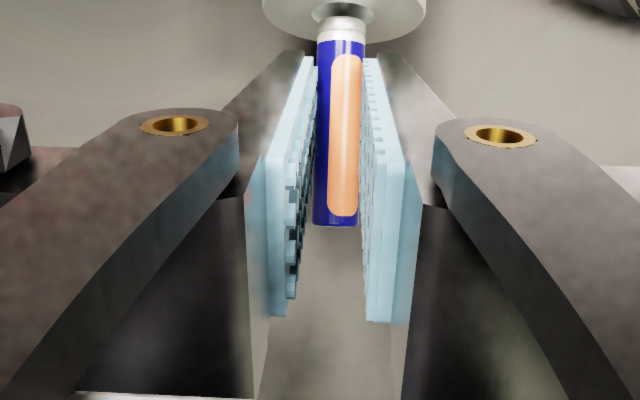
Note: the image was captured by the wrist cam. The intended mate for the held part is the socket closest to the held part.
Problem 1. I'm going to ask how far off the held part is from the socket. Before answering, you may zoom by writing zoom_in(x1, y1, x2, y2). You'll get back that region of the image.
zoom_in(260, 0, 510, 250)
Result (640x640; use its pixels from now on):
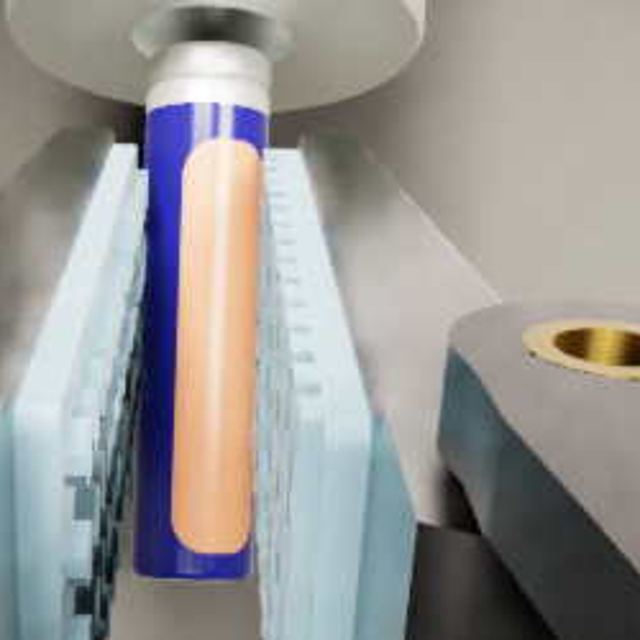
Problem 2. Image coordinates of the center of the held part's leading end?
(209, 46)
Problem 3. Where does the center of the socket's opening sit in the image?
(212, 41)
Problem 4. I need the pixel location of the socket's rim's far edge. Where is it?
(210, 72)
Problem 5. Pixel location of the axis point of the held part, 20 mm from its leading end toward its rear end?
(201, 287)
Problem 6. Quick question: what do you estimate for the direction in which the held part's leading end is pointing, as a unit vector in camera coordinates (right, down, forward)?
[0.03, -1.00, -0.03]
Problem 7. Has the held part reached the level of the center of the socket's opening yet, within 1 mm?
yes
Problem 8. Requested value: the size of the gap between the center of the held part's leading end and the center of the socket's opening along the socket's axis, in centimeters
0.05
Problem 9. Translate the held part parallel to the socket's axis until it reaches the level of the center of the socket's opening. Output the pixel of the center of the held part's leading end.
(210, 41)
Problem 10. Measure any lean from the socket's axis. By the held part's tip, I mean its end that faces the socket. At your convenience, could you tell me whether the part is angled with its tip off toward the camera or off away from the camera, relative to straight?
Toward
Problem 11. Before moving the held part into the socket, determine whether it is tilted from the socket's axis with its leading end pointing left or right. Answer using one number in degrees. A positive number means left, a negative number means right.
1
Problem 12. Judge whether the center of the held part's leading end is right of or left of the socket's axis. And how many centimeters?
0.02 cm left
